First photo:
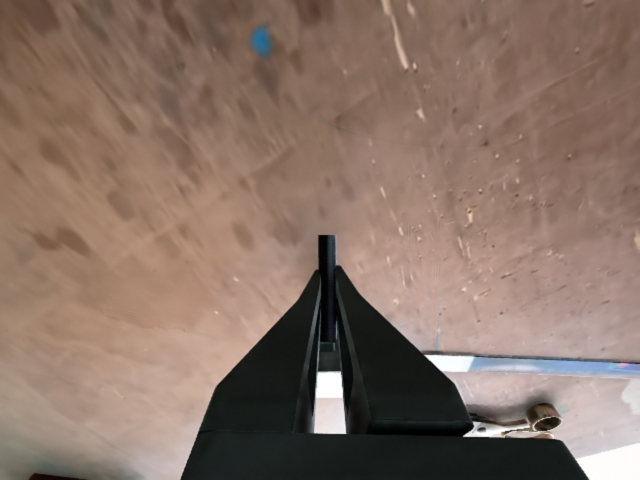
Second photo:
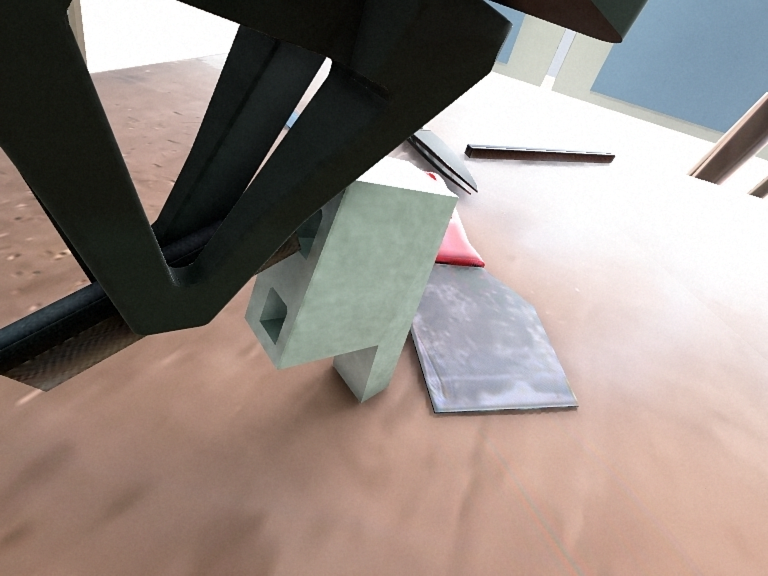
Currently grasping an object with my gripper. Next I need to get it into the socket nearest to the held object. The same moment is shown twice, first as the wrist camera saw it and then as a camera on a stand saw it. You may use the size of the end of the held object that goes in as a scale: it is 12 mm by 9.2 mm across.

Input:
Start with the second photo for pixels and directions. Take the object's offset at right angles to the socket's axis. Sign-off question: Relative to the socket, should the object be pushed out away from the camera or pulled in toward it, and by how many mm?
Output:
In toward the camera, 1 mm
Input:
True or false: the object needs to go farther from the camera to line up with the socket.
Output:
False
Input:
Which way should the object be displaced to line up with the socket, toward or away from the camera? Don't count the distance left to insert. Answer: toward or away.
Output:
toward
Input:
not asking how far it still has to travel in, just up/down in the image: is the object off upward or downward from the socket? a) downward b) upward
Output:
b
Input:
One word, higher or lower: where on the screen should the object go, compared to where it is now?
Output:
lower
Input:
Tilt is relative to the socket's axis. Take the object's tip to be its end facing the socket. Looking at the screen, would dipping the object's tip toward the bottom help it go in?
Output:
Yes
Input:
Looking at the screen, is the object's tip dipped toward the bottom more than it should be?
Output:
No
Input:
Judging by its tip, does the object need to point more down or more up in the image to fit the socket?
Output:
down
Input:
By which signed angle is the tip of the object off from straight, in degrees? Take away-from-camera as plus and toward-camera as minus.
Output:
-19°
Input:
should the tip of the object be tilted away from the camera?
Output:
yes
